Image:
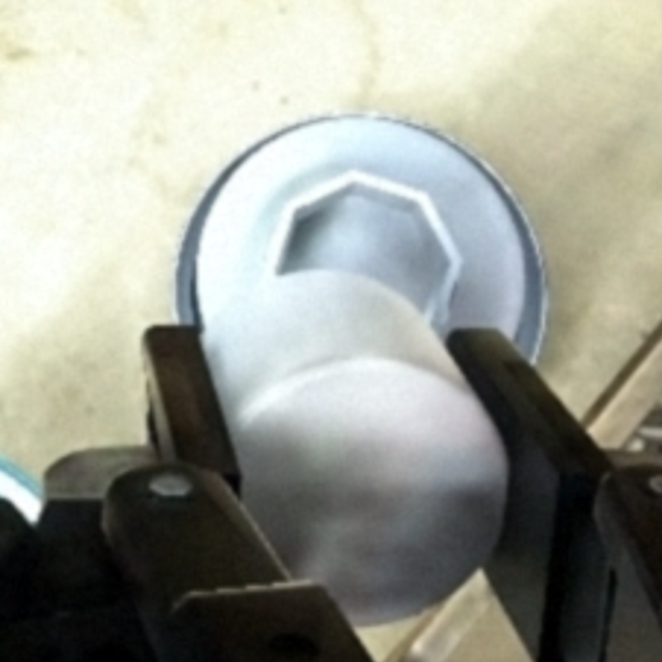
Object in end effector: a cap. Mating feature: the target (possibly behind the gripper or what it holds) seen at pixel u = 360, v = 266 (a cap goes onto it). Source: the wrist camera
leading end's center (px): (313,390)
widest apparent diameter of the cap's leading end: 264 px
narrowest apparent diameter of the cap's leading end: 234 px
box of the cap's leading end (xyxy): [182, 268, 444, 506]
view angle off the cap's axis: 29 degrees
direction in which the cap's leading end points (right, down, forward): [0.00, -0.29, 0.96]
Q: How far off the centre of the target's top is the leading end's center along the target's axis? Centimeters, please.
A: Unclear when looking along the axis: roughly 0.90 to 3.00 cm. A look from the side would help.
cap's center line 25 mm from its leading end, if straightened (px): (310,399)
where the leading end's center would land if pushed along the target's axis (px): (315,384)
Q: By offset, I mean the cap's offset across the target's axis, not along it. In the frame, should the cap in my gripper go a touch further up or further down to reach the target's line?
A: up
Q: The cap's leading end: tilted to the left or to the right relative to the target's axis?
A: left
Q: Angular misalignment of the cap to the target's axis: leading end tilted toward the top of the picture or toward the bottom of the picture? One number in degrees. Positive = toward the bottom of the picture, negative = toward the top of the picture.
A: -25
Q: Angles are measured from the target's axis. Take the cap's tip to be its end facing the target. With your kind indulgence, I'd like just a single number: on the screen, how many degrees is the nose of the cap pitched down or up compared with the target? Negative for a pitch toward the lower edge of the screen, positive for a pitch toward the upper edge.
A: +25°
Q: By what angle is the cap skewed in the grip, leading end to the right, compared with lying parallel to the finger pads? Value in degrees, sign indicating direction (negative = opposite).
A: 0
